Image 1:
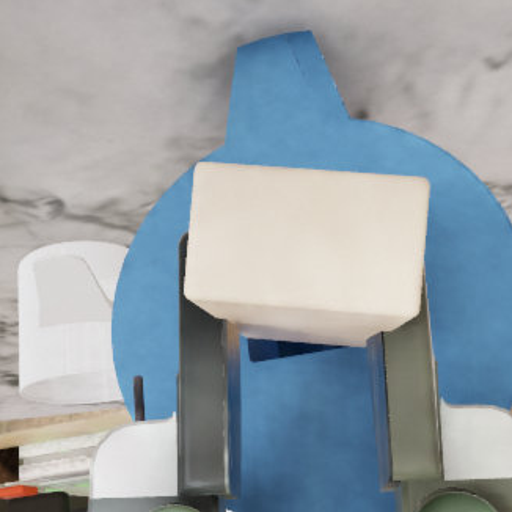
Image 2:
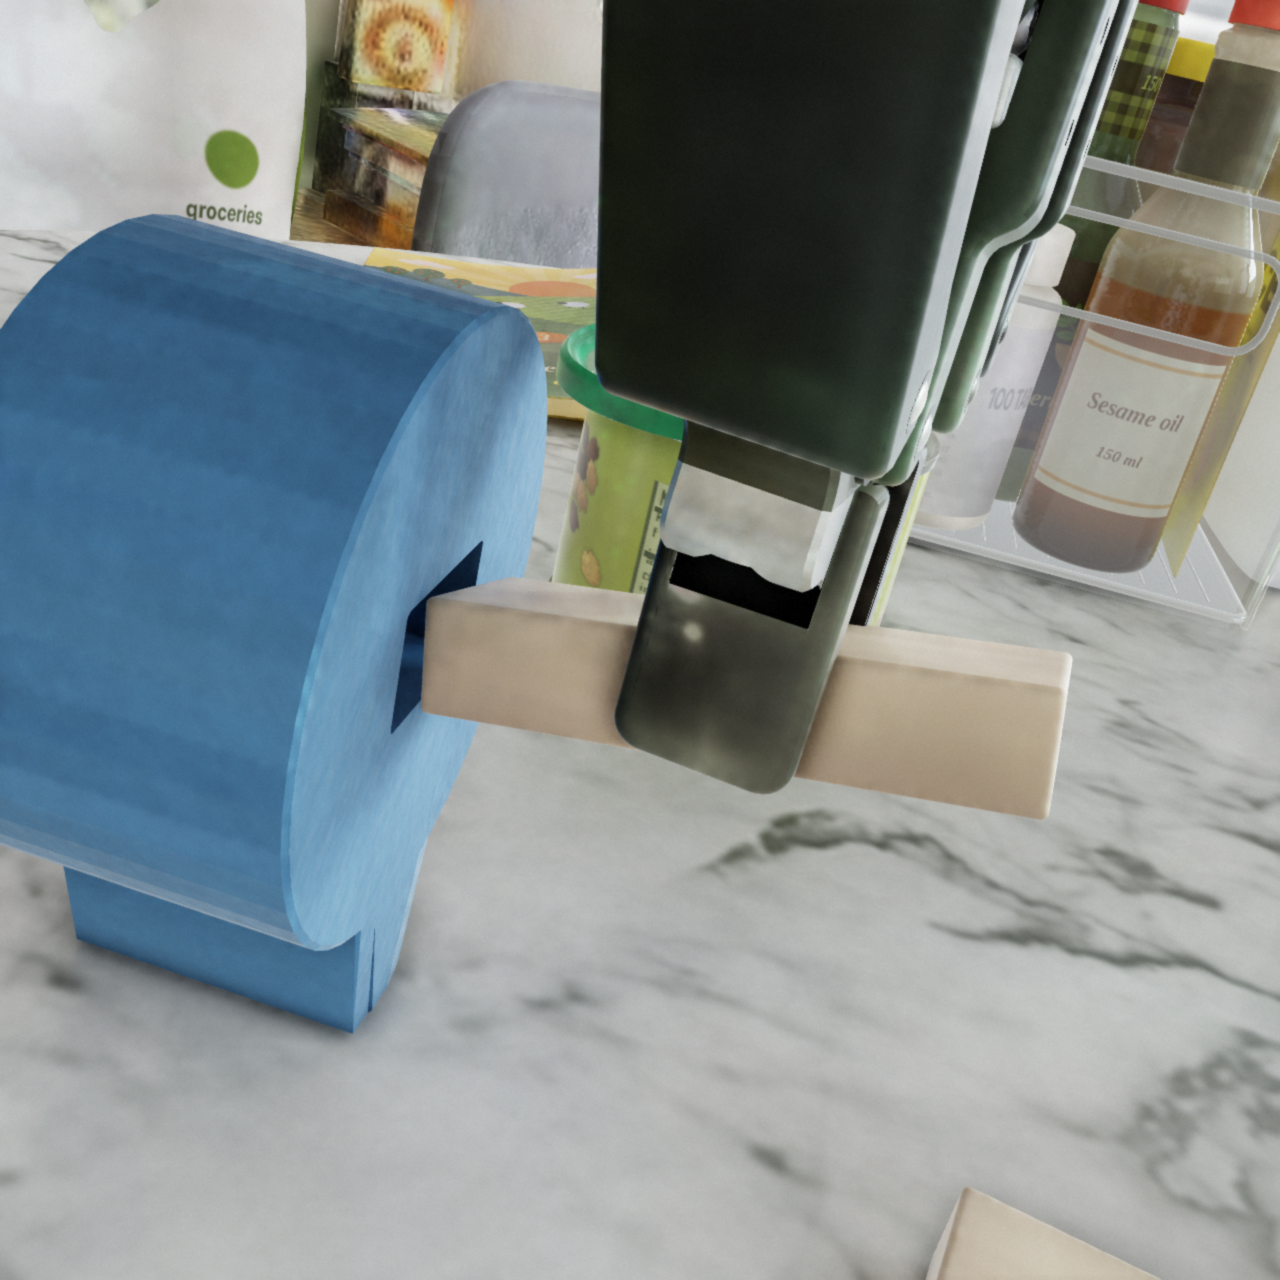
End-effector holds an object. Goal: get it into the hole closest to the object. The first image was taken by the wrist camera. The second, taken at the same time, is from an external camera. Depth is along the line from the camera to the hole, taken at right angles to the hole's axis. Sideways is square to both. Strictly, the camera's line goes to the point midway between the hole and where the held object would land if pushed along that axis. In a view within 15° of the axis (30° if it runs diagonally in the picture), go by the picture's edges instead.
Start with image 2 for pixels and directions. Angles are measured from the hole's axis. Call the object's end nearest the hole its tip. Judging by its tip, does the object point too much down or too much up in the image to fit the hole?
down
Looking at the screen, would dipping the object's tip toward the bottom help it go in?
No
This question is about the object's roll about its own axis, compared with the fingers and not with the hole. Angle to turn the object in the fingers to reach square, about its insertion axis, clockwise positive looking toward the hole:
-7°
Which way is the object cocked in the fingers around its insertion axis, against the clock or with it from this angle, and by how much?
With the clock, 7°
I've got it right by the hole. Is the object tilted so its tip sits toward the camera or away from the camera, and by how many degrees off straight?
Tip away from the camera, 12°
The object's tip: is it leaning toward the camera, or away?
away
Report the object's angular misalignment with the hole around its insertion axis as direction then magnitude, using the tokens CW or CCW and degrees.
CW 13
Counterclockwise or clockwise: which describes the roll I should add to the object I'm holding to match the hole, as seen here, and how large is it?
Counterclockwise, 13°.
